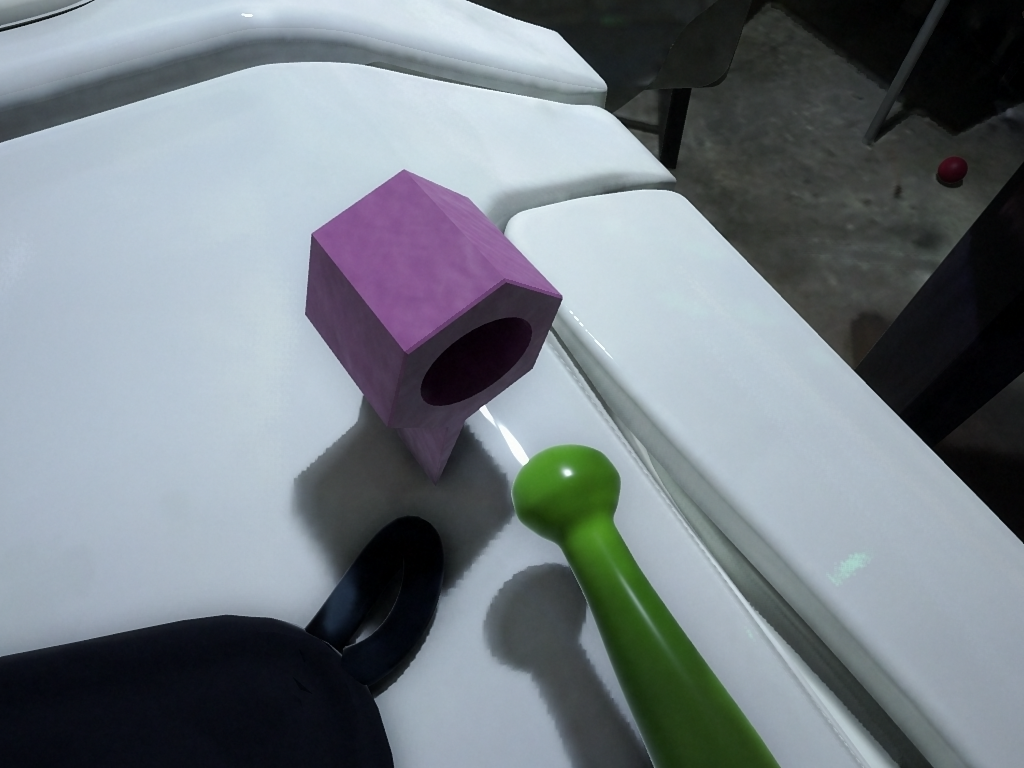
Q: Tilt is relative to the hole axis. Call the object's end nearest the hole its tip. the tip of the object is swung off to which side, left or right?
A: right
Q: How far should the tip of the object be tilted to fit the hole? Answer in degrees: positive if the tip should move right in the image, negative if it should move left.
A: -14°
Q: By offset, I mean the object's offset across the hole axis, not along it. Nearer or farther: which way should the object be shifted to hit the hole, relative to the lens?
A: Nearer
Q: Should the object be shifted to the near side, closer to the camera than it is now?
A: Yes
